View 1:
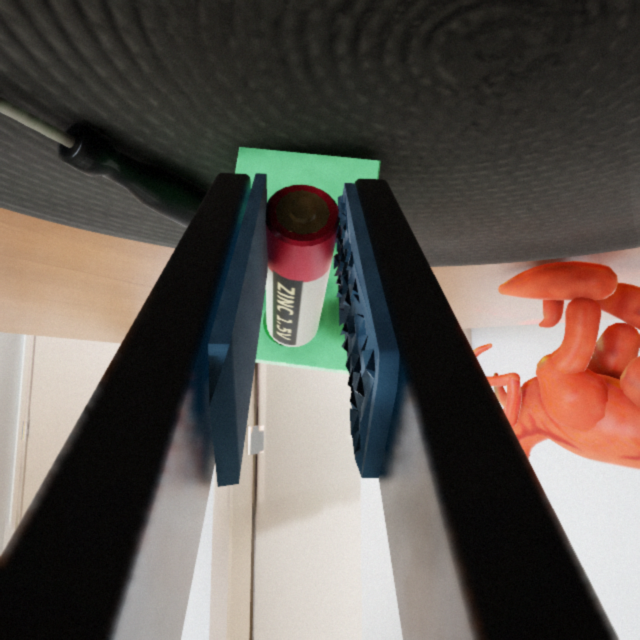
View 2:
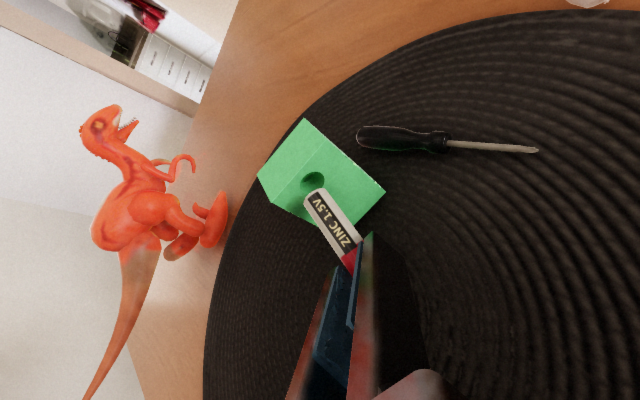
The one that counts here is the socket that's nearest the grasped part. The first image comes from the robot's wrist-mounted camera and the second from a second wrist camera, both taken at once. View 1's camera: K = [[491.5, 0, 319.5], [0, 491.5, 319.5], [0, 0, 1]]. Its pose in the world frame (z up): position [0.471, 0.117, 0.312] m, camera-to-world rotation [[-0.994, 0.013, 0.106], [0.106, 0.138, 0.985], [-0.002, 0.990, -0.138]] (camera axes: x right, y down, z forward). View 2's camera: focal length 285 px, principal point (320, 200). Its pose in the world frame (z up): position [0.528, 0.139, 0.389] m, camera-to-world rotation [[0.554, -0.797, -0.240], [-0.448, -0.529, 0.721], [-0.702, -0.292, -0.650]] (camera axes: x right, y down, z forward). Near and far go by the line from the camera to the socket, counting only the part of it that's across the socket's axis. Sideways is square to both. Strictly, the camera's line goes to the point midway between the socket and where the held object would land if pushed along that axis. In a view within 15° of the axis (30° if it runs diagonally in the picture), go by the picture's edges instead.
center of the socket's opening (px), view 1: (287, 321)
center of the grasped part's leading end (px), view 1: (292, 324)
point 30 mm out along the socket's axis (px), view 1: (272, 303)
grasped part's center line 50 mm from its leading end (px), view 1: (302, 210)
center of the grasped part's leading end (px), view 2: (314, 196)
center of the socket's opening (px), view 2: (312, 183)
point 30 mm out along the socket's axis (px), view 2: (337, 216)
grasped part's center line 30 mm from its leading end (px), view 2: (346, 242)
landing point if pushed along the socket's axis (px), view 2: (306, 185)
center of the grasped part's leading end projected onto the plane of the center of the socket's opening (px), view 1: (296, 329)
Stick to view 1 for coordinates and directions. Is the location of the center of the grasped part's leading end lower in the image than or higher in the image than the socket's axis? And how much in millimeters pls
lower, 2.4 mm
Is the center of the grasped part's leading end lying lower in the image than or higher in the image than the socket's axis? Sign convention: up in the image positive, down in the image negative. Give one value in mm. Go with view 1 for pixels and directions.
-2.4
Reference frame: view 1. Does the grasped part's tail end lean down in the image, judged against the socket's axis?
no
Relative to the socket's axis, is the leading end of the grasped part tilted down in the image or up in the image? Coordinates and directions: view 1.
down
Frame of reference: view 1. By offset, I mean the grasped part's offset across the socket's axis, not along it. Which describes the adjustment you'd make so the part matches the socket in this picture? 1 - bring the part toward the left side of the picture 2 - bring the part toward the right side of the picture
1
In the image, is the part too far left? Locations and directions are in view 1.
No
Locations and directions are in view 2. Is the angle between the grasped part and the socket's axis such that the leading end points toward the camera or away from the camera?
toward
